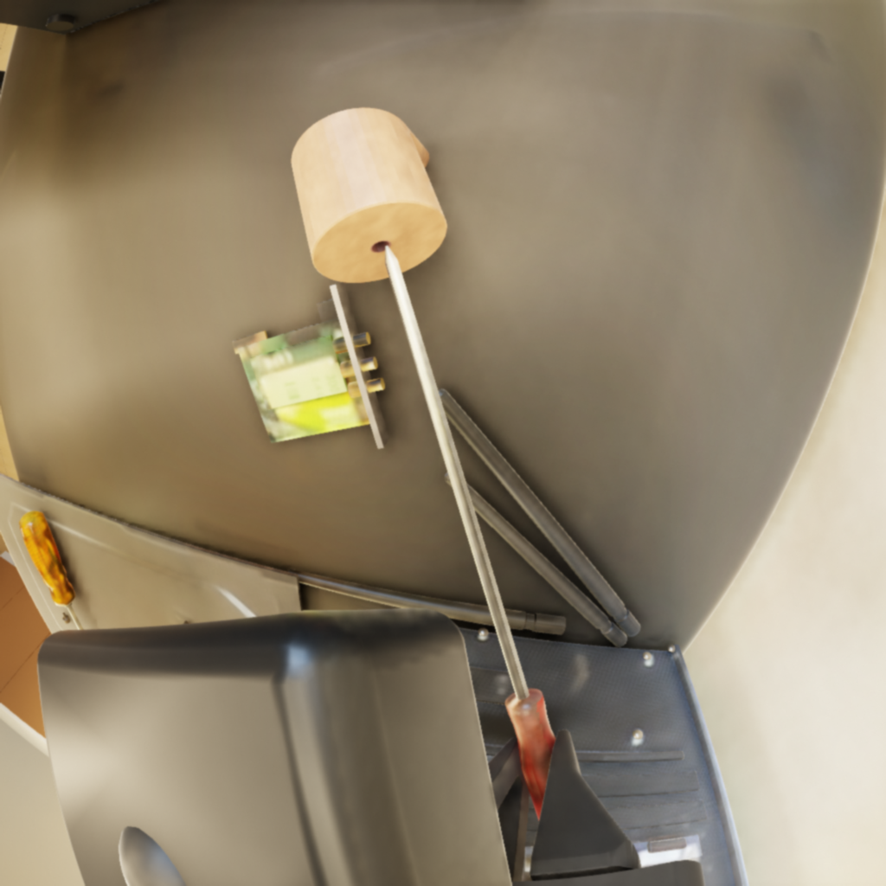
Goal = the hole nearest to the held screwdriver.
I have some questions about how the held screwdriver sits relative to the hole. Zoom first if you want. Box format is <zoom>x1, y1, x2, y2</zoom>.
<zoom>330, 200, 430, 300</zoom>
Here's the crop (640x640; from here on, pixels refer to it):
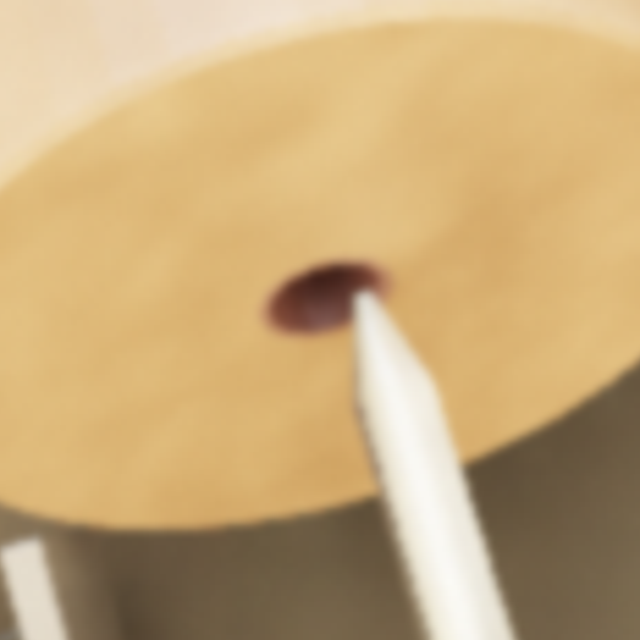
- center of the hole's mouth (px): x=326, y=298
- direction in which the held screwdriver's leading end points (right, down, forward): [-0.29, -0.96, 0.05]
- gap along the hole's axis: 1 mm
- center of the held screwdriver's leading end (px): x=363, y=296
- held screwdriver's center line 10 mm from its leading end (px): x=415, y=468
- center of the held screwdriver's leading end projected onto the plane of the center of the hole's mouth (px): x=360, y=288
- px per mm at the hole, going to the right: 20.5
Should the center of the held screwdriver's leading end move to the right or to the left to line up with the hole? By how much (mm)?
left, 2 mm
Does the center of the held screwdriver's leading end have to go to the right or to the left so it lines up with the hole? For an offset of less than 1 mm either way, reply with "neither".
left
